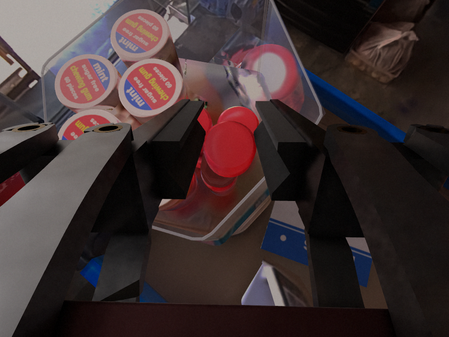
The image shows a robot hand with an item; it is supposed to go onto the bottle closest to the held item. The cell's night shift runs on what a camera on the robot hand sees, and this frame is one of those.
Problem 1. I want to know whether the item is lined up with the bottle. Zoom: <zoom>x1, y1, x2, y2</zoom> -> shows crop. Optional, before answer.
<zoom>170, 110, 270, 210</zoom>
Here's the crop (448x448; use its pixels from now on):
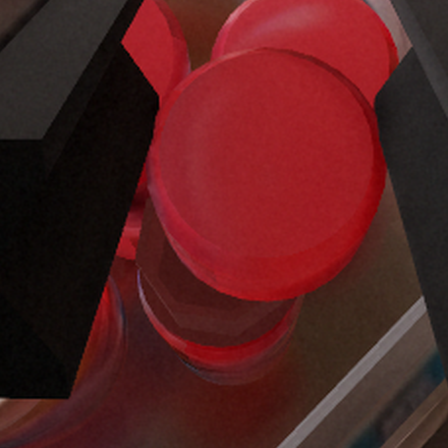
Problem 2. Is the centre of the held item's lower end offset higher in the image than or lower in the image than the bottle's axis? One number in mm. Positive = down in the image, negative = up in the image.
-4.3
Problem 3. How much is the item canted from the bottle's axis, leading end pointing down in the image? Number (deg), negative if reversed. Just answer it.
0
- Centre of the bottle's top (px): (215, 241)
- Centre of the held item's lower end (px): (265, 196)
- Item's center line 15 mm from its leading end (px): (265, 164)
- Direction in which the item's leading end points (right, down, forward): [0.02, 0.20, 0.98]
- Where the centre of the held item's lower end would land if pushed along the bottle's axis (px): (265, 212)
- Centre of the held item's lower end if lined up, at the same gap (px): (212, 227)
